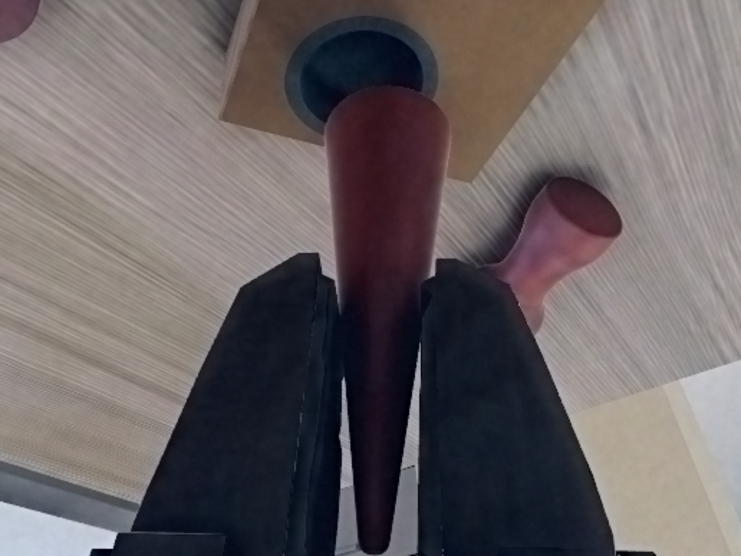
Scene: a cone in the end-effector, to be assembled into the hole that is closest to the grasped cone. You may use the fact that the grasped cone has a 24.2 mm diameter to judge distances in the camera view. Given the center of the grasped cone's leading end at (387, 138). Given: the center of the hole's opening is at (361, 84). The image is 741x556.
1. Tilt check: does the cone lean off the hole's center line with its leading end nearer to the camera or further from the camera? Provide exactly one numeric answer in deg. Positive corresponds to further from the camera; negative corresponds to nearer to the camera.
4.7
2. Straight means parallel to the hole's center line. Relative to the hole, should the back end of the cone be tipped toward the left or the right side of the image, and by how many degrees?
Toward the right side, 6.0 degrees
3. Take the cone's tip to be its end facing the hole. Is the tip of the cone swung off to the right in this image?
Yes.
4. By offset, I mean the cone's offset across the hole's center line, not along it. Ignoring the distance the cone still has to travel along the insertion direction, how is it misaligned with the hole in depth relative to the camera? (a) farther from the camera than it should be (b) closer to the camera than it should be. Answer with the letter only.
a
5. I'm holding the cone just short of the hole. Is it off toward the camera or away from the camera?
It's off away from the camera.
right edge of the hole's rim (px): (423, 75)
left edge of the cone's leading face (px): (325, 142)
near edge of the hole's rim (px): (354, 31)
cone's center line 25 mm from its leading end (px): (385, 231)
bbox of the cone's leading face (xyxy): [324, 84, 451, 185]
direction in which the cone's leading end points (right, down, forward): [0.04, -0.70, 0.71]
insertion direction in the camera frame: [-0.08, -0.75, 0.66]
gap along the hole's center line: 16.2 mm
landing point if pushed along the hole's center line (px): (379, 86)
